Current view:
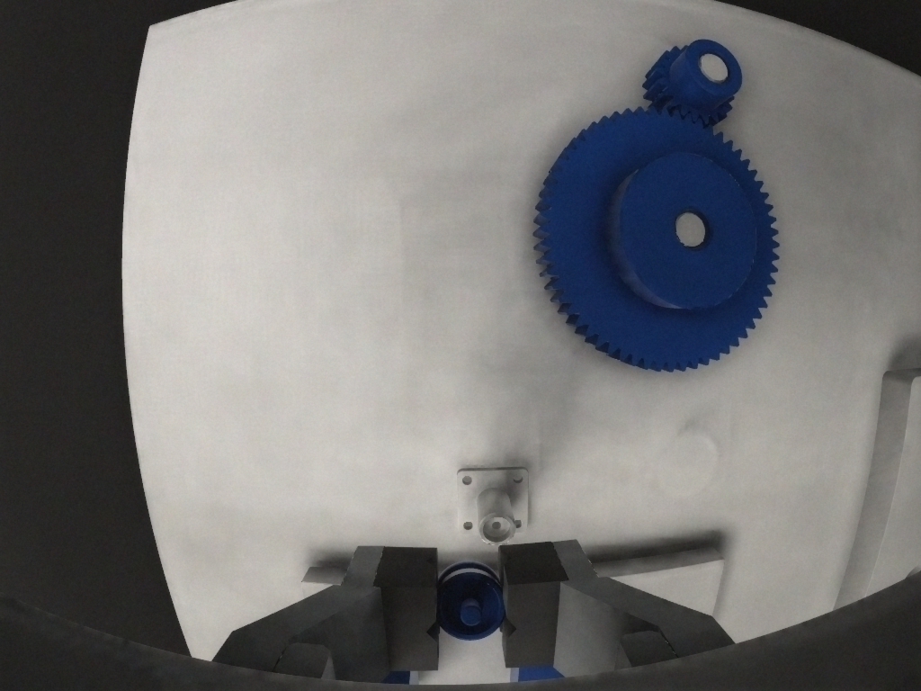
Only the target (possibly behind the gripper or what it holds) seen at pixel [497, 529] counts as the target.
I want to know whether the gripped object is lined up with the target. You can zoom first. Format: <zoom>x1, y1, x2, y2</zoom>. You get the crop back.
<zoom>310, 401, 600, 691</zoom>
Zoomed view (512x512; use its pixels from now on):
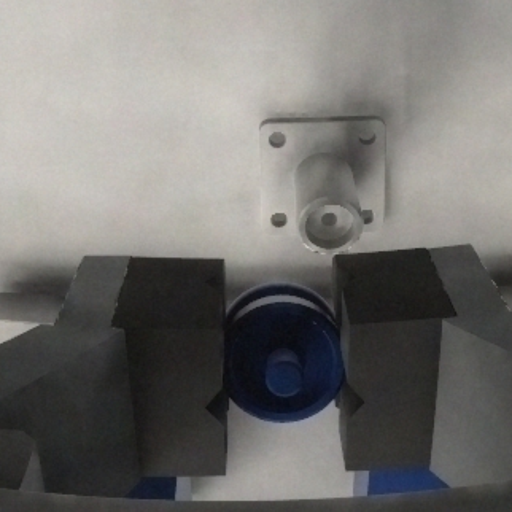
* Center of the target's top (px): (330, 227)
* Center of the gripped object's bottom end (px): (279, 338)
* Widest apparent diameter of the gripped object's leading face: 121 px
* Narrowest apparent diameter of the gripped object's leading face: 113 px
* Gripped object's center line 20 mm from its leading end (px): (284, 375)
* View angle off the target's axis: 27.6 degrees
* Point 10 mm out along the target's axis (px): (336, 266)
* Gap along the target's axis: 12.3 mm
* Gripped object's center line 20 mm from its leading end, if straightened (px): (282, 453)
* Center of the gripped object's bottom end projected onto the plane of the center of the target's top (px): (278, 284)
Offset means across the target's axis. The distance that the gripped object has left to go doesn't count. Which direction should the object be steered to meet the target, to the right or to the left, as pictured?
It should be steered to the right.
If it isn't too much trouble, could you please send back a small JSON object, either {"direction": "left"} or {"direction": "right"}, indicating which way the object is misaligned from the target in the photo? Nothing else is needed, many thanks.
{"direction": "left"}
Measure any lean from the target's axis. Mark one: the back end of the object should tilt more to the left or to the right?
left
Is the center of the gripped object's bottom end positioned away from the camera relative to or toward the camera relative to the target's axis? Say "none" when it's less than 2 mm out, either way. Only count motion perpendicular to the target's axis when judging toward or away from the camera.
Away
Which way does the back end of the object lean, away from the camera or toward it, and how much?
Toward the camera, 24.5 degrees.
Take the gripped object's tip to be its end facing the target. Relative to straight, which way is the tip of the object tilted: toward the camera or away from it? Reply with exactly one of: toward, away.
away
